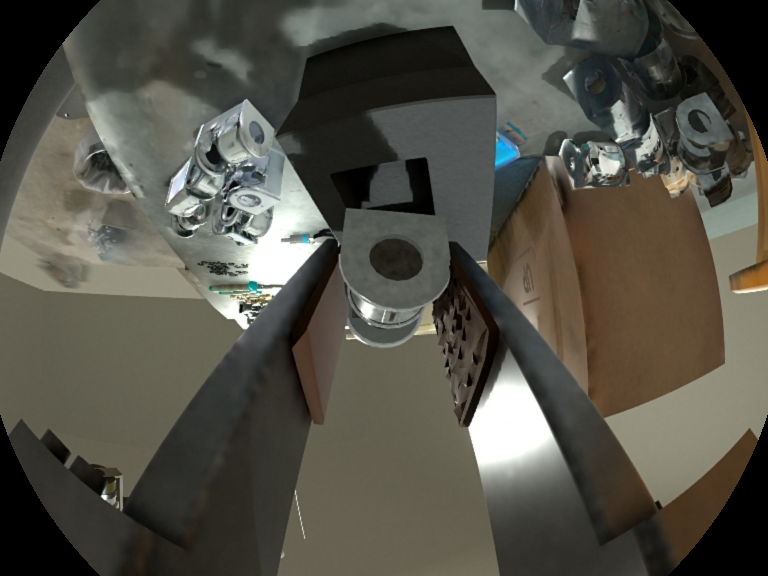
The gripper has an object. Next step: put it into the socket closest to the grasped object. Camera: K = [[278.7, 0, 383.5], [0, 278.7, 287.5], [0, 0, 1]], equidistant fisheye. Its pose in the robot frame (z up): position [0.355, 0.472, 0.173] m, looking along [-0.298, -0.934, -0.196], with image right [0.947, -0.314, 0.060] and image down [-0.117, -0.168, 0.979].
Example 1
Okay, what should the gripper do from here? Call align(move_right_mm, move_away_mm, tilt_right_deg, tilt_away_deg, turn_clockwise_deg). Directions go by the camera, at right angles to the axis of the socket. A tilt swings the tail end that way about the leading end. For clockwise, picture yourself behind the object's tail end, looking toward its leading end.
align(-0.2, -0.3, -1, -1, -19)
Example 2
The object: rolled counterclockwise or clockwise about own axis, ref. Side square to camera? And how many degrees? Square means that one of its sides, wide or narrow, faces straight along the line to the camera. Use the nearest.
Clockwise, 6°
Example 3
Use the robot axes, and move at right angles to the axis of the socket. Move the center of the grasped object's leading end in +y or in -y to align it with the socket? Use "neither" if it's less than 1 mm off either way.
neither
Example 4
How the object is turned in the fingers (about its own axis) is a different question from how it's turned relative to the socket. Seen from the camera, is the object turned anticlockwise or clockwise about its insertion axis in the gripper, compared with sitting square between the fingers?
Clockwise
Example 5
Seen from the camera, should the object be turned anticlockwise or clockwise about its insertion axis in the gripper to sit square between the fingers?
Anticlockwise
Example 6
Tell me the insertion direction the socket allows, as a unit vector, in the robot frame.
[0.00, -0.30, -0.95]
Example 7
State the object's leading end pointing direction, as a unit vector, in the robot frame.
[-0.02, -0.28, -0.96]
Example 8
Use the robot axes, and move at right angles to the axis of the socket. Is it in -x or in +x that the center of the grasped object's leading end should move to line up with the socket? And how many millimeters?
-x, 0.1 mm
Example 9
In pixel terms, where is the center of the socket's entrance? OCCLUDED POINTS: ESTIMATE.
[389, 206]
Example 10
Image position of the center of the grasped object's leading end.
[388, 248]
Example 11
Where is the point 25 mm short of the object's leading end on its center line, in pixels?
[388, 319]
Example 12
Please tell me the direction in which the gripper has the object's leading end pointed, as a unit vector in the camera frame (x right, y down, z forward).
[0.02, -0.89, 0.45]
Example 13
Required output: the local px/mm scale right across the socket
2.7
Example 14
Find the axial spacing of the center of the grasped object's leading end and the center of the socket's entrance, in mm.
19.5 mm
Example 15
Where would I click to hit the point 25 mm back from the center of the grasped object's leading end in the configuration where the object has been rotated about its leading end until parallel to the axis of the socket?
[386, 318]
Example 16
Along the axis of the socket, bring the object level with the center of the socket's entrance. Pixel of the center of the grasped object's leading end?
[390, 207]
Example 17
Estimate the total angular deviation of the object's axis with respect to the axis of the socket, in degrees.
2°
